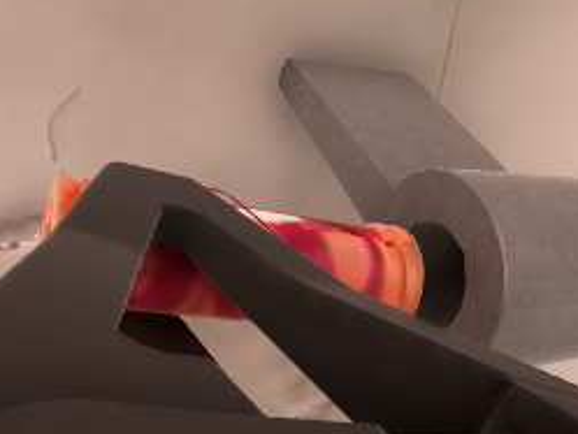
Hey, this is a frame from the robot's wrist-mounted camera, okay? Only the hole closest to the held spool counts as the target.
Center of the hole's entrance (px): [428, 276]
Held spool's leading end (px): [394, 281]
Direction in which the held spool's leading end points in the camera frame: [0.89, 0.13, 0.44]
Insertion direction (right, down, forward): [0.86, -0.01, 0.50]
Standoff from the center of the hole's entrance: 7 mm
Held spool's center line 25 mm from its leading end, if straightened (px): [268, 288]
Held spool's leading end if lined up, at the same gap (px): [396, 278]
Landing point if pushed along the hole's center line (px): [426, 279]
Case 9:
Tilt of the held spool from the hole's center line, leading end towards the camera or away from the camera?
Towards
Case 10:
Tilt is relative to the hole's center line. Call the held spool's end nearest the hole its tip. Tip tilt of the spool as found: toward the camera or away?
As found, the tip is tilted 3° toward the camera.
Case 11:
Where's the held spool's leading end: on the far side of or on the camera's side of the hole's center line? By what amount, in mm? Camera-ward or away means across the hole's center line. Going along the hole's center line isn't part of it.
0 mm
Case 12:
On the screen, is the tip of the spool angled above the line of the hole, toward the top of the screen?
No
